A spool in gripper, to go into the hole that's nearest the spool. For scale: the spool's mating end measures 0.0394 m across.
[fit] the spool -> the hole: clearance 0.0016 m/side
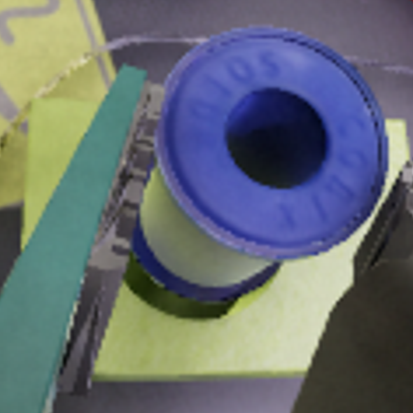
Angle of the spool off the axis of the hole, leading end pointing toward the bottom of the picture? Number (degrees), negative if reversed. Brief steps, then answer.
Leading end at [209, 217]
50 mm back along its center line: [273, 145]
If it were straight, that would be at [277, 137]
The difference has a component of 7.6 px toward the bottom of the picture
At about 5.7 px/mm, that's 7.6 / 5.7 = 1.3 mm
Its rear end leans asin(1.3 / 50) = 1° that way, so its leading end points toward the top of the picture
Final answer: -1
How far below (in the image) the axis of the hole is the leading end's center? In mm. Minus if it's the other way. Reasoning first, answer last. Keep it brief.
Leading end at [209, 217], hole at [198, 228]
Gap along the axis ≈ 1.3 mm
Pushed straight in, it lands at [208, 218]
Its miss has a component of 9.6 px toward the top of the picture
Scale that way ≈ 4.19 px/mm
Offset = 9.6 / 4.19 = 2.3 mm
Final answer: -2.3
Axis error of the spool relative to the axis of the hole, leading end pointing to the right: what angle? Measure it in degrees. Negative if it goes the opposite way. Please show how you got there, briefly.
Leading end at [209, 217]
50 mm back along its center line: [273, 145]
If it were straight, that would be at [277, 137]
The difference has a component of 4.4 px to the left
At about 5.83 px/mm, that's 4.4 / 5.83 = 0.8 mm
Its rear end leans asin(0.8 / 50) = 1° that way, so its leading end points to the right
Final answer: 1
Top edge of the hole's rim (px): [197, 141]
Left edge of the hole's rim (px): [105, 223]
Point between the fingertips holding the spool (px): [263, 175]
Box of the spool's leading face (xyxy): [124, 138, 290, 302]
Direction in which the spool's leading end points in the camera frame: [-0.18, 0.33, 0.93]
